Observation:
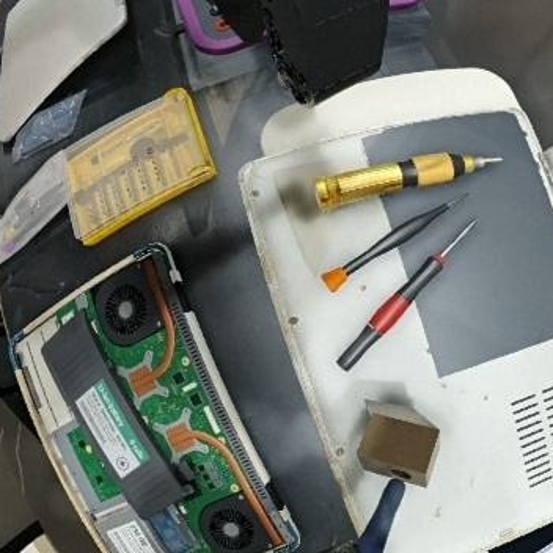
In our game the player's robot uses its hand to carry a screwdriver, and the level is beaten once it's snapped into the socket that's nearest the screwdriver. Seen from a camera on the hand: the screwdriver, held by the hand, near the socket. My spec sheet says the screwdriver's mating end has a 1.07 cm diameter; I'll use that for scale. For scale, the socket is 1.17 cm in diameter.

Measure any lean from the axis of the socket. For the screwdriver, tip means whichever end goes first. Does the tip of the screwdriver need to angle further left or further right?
Further left

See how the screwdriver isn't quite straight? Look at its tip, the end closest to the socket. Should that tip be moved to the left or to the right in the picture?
Left

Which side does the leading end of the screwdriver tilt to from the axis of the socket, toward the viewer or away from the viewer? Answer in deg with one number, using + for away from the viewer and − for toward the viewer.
-9

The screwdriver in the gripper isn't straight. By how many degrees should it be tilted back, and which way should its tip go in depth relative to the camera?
9°, tip away from the camera

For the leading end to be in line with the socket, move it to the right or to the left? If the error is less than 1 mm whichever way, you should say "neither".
neither

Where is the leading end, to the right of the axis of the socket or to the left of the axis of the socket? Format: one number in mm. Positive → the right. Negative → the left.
0.1

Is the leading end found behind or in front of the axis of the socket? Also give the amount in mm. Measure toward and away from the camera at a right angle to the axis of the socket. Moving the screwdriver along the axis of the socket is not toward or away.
Can't tell exactly from this view: somewhere between 14.0 mm in front and 1.0 mm in front. I'd look again from closer, or from another side.
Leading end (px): [399, 479]
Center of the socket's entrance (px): [401, 474]
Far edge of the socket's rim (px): [399, 477]
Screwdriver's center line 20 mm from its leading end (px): [384, 515]
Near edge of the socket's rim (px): [402, 471]
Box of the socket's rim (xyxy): [390, 469, 411, 478]
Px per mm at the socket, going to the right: 1.9

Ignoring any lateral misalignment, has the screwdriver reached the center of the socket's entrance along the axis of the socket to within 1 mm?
No
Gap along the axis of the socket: 5.7 mm
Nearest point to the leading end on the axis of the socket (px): [397, 483]
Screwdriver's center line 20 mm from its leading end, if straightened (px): [386, 515]
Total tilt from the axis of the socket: 10°
